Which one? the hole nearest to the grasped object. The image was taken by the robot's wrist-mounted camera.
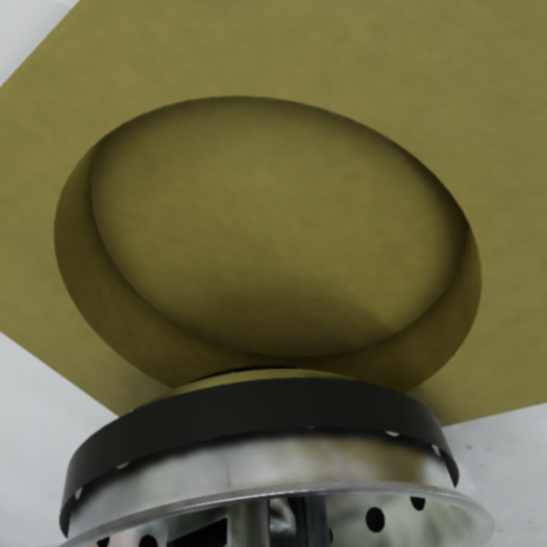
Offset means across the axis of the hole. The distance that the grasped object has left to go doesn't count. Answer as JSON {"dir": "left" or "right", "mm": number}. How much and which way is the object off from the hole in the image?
{"dir": "right", "mm": 4.2}

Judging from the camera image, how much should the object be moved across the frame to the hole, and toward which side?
4.2 mm toward the left

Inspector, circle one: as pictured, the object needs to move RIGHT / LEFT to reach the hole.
Left

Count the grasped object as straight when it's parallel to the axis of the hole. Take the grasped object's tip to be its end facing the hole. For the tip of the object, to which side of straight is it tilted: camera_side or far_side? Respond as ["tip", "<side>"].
["tip", "camera_side"]

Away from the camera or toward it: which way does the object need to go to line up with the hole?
toward

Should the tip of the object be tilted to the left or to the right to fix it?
The tip should be tilted to the right.

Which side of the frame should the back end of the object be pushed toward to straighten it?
Left
